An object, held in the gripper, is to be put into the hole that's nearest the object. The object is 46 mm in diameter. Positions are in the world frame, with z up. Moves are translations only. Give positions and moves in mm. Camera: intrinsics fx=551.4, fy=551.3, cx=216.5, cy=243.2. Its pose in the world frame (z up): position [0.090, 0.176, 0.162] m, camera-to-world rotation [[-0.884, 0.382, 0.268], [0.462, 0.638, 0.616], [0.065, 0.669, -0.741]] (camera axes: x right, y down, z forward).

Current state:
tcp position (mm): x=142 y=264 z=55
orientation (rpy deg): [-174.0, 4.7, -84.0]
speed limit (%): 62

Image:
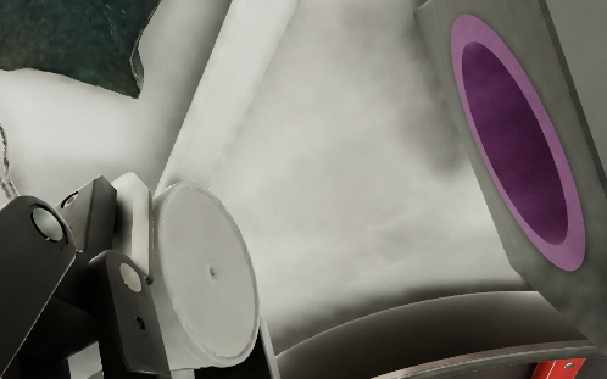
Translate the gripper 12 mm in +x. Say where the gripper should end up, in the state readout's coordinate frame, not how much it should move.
x=154 y=264 z=55
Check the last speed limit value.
62%
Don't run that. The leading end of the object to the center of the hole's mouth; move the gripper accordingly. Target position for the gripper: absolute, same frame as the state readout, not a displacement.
x=71 y=267 z=51
